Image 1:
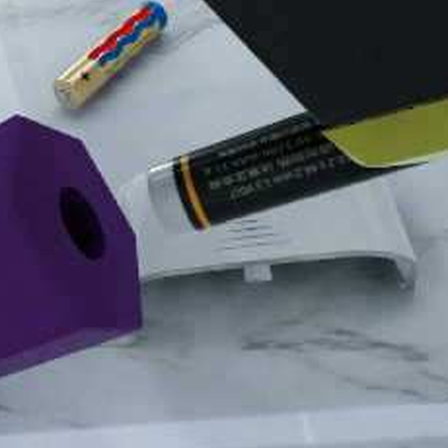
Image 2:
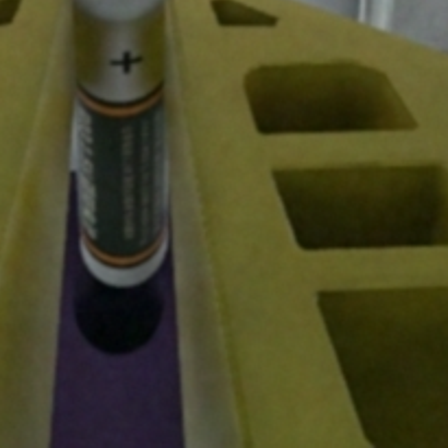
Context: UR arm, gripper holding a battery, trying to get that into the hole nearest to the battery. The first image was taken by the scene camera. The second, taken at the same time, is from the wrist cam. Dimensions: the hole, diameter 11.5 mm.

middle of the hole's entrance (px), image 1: (82, 223)
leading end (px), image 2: (124, 241)
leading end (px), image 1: (158, 203)
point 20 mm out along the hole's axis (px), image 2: (117, 223)
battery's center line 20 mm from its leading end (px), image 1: (317, 152)
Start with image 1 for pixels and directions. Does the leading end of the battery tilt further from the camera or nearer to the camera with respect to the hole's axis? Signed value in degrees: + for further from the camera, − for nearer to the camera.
-5
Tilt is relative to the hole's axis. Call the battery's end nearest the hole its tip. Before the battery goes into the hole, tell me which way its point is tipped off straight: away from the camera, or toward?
Toward
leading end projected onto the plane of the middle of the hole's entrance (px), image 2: (124, 280)
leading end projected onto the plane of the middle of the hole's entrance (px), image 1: (89, 234)
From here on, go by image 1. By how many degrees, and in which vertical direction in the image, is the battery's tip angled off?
6° up
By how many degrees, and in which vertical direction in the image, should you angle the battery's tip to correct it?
6° down
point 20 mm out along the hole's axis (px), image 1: (216, 162)
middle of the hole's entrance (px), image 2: (118, 297)
